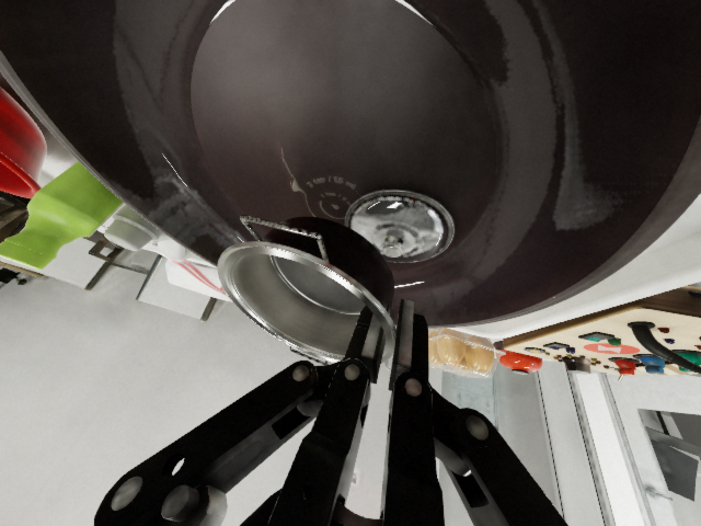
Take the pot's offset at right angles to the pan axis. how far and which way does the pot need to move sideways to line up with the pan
14.6 mm left
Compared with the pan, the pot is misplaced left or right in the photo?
Right
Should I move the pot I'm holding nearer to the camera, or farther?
I should move it farther.
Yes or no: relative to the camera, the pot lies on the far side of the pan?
No
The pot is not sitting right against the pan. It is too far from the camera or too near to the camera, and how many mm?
Too near to the camera, by 8.8 mm.
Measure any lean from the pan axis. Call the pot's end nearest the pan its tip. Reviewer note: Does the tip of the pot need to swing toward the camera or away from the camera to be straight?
The tip needs to swing 12° toward the camera.
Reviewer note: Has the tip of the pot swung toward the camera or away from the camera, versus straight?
The tip has swung 12° away from the camera.
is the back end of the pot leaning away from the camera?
no
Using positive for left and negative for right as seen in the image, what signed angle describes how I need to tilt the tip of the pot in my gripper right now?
9°
